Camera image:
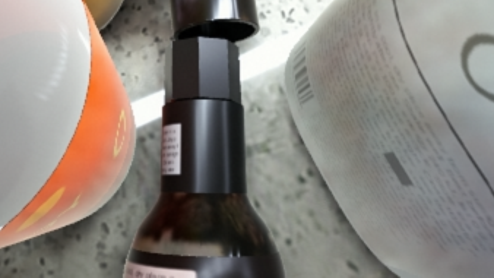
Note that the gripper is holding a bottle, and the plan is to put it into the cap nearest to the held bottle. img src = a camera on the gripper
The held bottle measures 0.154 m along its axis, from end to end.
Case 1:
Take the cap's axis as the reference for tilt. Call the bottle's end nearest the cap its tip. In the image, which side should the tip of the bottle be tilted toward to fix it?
Left
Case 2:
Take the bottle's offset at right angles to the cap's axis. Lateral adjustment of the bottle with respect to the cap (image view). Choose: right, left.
Right
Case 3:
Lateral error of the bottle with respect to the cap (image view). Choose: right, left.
Left
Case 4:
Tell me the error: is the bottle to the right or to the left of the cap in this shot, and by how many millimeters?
To the left, 6.1 millimeters
